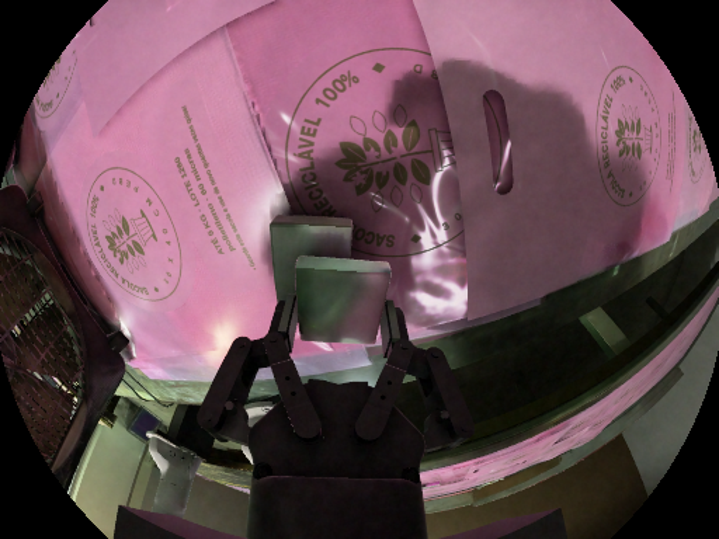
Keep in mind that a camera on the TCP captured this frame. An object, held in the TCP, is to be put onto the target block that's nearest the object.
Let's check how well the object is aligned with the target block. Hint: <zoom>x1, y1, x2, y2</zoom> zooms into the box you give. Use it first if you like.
<zoom>240, 150, 470, 380</zoom>
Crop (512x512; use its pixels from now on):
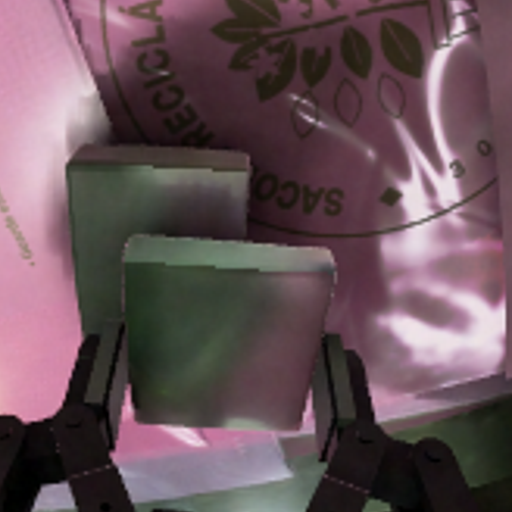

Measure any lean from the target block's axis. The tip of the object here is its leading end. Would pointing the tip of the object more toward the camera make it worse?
Yes

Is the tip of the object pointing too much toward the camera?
Yes

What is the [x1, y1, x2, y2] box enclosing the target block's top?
[62, 162, 250, 378]

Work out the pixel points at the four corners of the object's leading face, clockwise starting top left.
[127, 232], [331, 245], [298, 405], [137, 396]

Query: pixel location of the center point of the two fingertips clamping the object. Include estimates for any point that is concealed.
[222, 350]

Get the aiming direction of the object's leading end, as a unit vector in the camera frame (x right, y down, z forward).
[-0.03, -0.58, 0.81]

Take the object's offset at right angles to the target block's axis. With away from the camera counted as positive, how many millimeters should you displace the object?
-10.9 mm

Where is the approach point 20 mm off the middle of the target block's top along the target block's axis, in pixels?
[145, 319]

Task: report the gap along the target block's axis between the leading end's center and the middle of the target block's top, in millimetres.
5.7 mm

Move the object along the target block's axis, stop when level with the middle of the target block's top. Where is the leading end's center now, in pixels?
[224, 320]

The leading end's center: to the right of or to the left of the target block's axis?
right

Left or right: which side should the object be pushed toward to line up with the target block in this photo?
left

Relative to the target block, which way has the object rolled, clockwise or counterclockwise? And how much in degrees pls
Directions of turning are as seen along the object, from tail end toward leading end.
clockwise, 0.8°

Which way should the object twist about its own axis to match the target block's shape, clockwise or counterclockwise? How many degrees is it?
counterclockwise, 0.8°

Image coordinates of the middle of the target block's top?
[155, 282]

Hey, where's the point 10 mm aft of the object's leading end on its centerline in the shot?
[222, 352]

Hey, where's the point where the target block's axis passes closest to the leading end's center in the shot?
[152, 292]
